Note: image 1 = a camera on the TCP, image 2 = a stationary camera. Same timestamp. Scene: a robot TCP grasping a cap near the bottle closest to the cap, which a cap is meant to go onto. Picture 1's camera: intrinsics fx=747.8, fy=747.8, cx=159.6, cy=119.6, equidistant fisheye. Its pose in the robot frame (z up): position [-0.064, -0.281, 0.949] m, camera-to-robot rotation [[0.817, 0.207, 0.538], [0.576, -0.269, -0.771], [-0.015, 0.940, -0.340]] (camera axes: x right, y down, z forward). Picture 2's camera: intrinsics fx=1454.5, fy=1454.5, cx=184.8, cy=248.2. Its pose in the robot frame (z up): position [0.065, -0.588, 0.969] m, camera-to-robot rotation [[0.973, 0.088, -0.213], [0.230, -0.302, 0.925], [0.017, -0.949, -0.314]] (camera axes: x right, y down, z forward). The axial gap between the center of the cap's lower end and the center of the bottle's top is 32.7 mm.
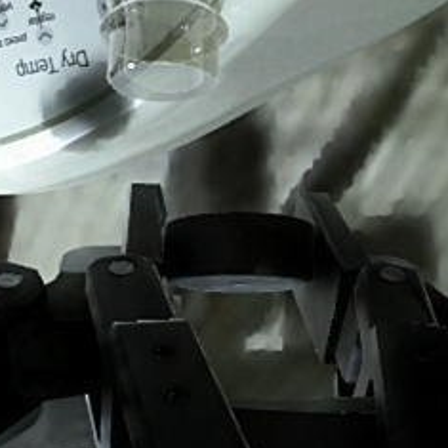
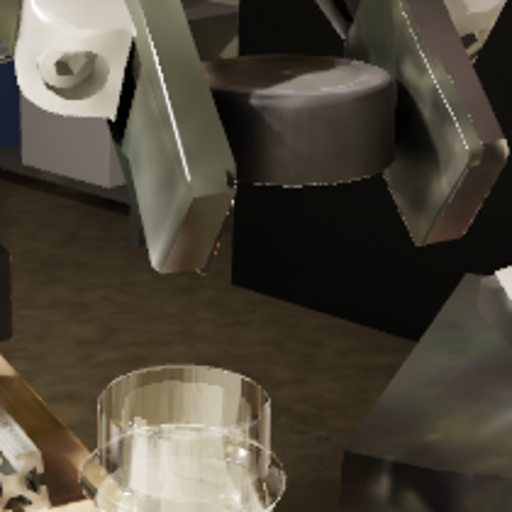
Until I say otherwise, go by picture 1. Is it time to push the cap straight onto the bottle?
No. Move the cap 16.1 mm left and 2.6 mm farther from the camera. Then guide it straight on.
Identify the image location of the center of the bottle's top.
(163, 83)
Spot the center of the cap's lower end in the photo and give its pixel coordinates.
(239, 227)
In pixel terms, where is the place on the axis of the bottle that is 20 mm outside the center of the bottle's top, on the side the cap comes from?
(161, 171)
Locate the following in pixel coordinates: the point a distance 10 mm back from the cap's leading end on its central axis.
(238, 276)
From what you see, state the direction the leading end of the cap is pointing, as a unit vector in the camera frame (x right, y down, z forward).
[0.04, -0.94, 0.34]
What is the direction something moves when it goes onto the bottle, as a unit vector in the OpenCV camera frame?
[0.01, -0.94, 0.34]
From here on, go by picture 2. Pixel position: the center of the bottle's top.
(184, 396)
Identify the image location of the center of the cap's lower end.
(285, 155)
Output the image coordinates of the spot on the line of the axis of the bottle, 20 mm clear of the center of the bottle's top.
(187, 261)
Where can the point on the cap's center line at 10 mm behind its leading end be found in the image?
(286, 85)
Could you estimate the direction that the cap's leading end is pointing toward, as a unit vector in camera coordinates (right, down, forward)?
[0.00, 0.95, 0.32]
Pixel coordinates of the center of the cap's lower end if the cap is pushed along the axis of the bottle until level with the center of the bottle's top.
(276, 372)
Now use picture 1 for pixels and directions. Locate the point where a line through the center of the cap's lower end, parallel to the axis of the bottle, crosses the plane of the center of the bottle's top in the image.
(236, 78)
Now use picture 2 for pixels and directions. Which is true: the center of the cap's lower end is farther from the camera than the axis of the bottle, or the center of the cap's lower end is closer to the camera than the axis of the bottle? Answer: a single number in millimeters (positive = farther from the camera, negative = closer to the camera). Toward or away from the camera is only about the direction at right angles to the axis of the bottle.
9.7
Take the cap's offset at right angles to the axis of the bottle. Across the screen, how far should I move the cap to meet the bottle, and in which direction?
13.1 mm to the left
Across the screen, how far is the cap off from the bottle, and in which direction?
13.1 mm to the right
